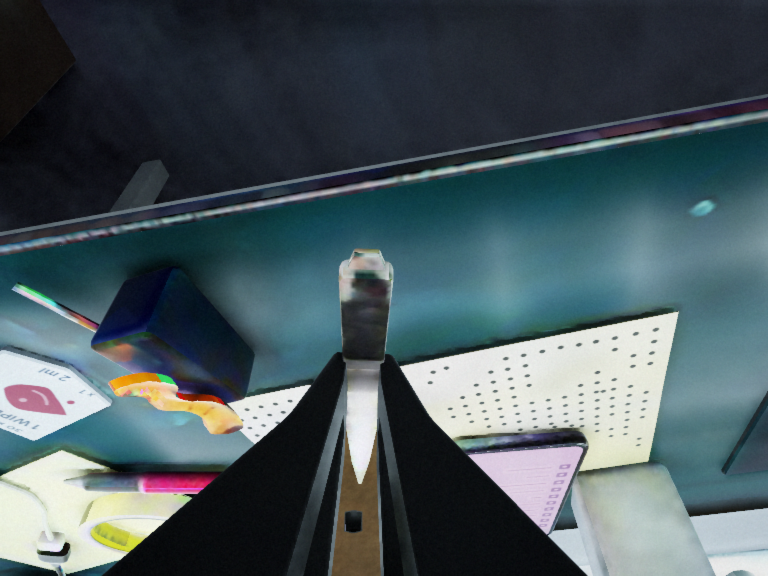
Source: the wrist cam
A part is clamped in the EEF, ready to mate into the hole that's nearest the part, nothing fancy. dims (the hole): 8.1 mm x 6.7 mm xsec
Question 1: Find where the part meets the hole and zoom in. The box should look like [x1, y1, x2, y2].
[290, 446, 420, 576]
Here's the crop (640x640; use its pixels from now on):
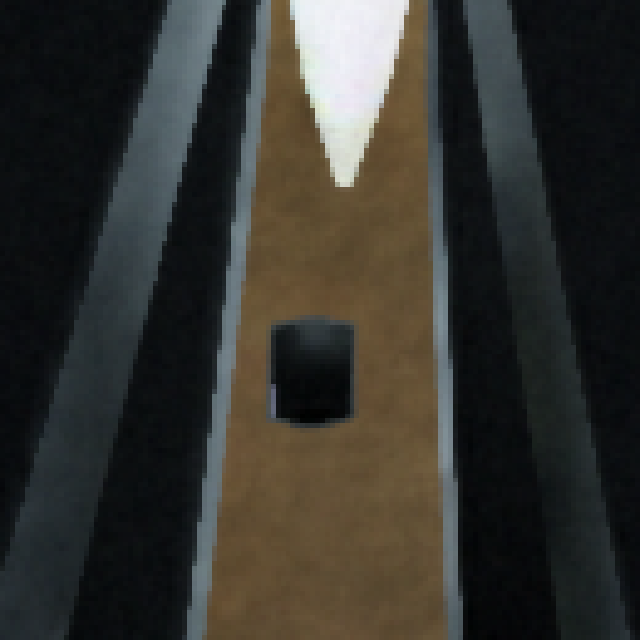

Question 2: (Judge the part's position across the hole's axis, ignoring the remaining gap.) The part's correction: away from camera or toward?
Toward the camera.
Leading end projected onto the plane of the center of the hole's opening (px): (342, 206)
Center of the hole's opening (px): (312, 371)
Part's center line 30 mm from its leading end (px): (349, 37)

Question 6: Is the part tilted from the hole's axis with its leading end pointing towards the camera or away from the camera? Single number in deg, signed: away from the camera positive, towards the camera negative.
9

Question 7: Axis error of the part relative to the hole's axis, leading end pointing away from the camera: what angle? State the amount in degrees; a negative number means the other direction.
9
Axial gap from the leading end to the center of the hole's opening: 12 mm
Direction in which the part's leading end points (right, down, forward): [-0.05, 0.59, 0.81]
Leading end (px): (345, 146)
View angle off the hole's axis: 19 deg

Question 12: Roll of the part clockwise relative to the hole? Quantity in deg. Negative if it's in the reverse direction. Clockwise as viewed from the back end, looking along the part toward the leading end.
2
